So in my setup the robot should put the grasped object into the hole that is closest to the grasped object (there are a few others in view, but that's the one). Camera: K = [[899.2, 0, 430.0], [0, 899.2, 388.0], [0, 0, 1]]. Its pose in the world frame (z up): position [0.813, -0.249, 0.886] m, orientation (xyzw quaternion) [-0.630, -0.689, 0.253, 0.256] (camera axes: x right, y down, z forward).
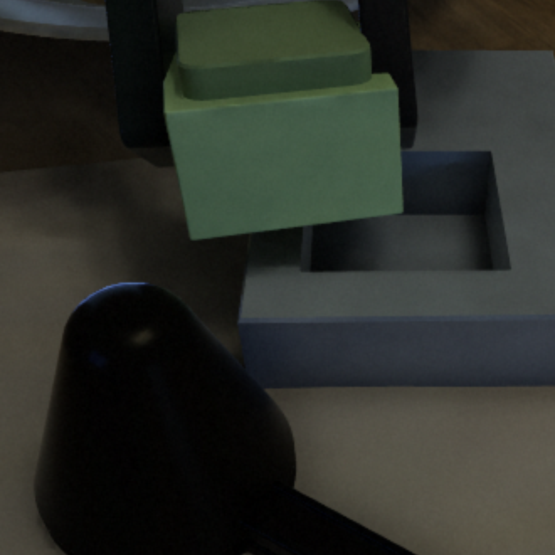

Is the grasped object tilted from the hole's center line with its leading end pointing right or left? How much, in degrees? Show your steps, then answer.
Leading end at (287, 181)
20 mm back along its center line: (271, 56)
If it were straight, that would be at (275, 66)
The difference has a component of 5.1 px left
At about 6.88 px/mm, that's 5.1 / 6.88 = 0.7 mm
Its top leans asin(0.7 / 20) = 2° that way, so its leading end points right
Final answer: 2 degrees right
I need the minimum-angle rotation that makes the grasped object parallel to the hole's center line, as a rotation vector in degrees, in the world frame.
[-4, 9, 0]
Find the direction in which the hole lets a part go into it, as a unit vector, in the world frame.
[0.00, 0.00, -1.00]
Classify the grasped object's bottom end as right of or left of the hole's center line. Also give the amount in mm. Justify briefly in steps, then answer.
Leading end at (287, 181), hole at (403, 206)
Gap along the axis ≈ 6.1 mm
Pushed straight in, it lands at (290, 212)
Its miss has a component of 112.9 px left
Scale that way ≈ 5.96 px/mm
Offset = 112.9 / 5.96 = 18.9 mm
Final answer: 18.9 mm left
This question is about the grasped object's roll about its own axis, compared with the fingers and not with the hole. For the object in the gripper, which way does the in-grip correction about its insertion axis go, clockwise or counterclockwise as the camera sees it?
clockwise
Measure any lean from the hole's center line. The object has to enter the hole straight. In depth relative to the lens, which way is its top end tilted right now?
Away from the lens
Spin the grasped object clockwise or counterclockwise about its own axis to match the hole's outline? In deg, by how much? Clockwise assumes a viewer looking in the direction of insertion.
10 degrees clockwise
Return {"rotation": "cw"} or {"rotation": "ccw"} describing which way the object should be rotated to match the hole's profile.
{"rotation": "cw"}
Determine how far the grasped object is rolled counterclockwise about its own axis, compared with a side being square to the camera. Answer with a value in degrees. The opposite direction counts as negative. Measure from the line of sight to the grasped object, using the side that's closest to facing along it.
3
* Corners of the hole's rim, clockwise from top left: (308, 150), (491, 150), (511, 270), (299, 271)
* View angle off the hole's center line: 53 degrees
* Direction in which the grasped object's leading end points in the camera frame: [0.02, 0.78, 0.62]
